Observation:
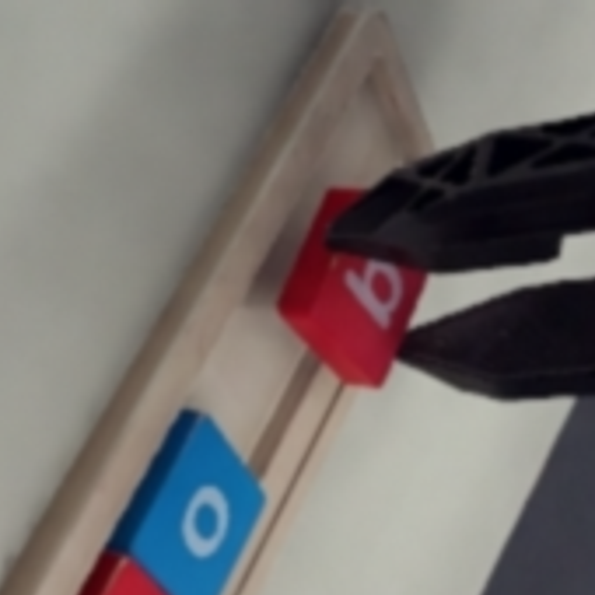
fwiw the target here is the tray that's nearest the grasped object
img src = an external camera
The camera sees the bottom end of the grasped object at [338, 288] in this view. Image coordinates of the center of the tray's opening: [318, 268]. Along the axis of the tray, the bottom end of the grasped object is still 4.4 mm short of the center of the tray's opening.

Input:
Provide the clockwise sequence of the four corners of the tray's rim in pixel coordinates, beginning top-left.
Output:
[381, 48], [424, 160], [252, 496], [183, 404]

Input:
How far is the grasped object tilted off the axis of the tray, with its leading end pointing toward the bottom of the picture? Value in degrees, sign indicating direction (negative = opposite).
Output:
+2

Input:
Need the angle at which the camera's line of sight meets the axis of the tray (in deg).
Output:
59 degrees

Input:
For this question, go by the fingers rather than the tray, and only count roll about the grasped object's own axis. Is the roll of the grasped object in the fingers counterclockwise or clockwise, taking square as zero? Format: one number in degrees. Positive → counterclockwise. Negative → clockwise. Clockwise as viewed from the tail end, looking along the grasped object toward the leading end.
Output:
+10

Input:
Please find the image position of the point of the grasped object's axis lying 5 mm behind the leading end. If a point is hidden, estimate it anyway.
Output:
[357, 290]

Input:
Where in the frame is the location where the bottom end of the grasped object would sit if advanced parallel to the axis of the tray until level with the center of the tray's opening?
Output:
[321, 285]

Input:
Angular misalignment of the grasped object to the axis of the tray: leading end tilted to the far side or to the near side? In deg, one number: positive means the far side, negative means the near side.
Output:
+6

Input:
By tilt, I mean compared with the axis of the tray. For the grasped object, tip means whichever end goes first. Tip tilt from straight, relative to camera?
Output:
6° away from the camera.

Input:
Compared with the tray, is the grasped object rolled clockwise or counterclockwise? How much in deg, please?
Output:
Counterclockwise, 8 degrees

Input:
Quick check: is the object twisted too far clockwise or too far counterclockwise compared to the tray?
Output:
counterclockwise

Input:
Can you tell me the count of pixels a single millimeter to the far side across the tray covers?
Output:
2.4
